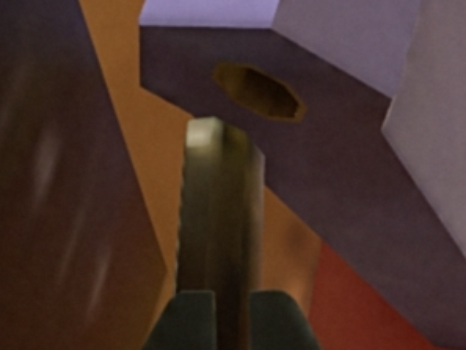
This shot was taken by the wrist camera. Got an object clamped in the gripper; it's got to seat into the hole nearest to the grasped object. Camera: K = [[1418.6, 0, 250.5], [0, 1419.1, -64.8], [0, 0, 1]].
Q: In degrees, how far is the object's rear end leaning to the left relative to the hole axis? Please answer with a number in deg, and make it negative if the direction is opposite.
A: -12

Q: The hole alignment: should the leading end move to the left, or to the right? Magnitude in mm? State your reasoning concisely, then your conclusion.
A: Leading end at [224, 142], hole at [259, 92]
Gap along the axis ≈ 6.0 mm
Pushed straight in, it lands at [242, 86]
Its miss has a component of 17.9 px to the left
Scale that way ≈ 10.48 px/mm
Offset = 17.9 / 10.48 = 1.7 mm
So: 1.7 mm right

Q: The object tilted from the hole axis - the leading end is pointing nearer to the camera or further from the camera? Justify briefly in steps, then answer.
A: If it were straight, the object would be seen about 69° from end-on
It's seen about 52° from end-on
Its rear end leans 69 - 52 = 17° nearer to the camera, so its leading end points further from the camera
So: Further
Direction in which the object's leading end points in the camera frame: [0.03, -0.69, 0.73]
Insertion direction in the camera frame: [0.28, -0.82, 0.49]
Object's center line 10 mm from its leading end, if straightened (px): [192, 242]
